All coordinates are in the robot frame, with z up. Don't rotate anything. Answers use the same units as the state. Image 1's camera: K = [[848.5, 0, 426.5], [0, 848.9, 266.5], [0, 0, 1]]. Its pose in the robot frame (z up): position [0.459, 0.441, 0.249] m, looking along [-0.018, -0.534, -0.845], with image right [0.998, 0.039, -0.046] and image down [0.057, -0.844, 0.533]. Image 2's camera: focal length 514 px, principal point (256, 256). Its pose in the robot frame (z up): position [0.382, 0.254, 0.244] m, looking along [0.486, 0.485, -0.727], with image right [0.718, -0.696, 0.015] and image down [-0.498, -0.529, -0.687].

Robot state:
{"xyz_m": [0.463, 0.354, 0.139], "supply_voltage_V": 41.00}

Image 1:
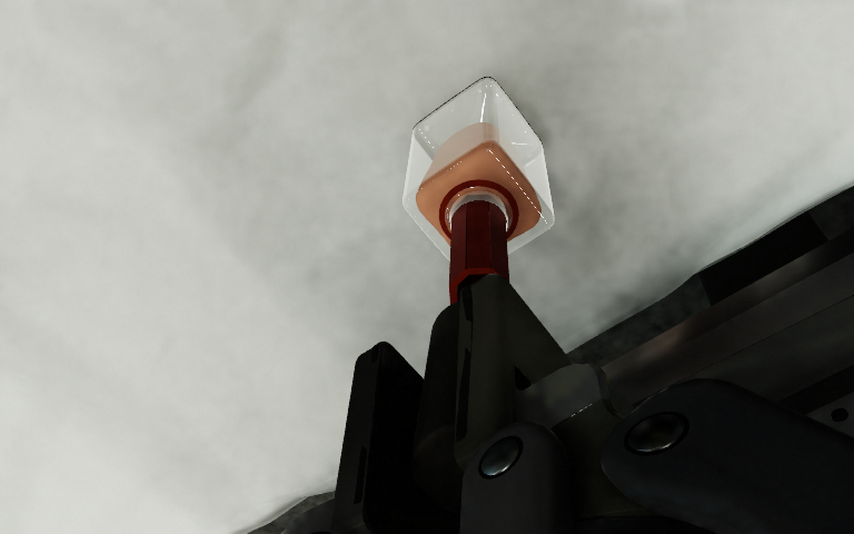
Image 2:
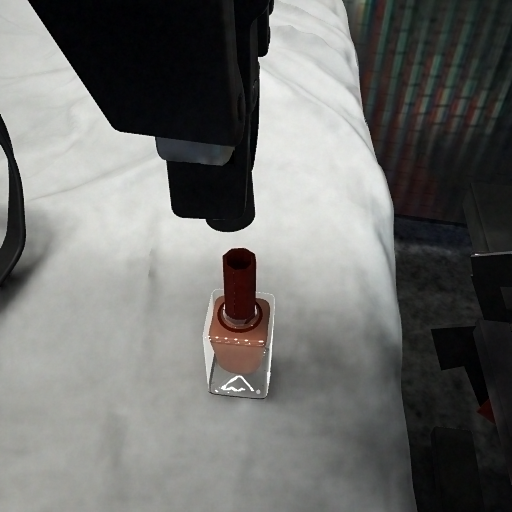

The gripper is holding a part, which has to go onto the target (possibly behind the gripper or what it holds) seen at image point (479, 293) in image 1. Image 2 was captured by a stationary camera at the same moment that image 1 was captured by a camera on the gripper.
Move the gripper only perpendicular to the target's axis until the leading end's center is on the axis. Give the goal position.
[0.464, 0.350, 0.139]
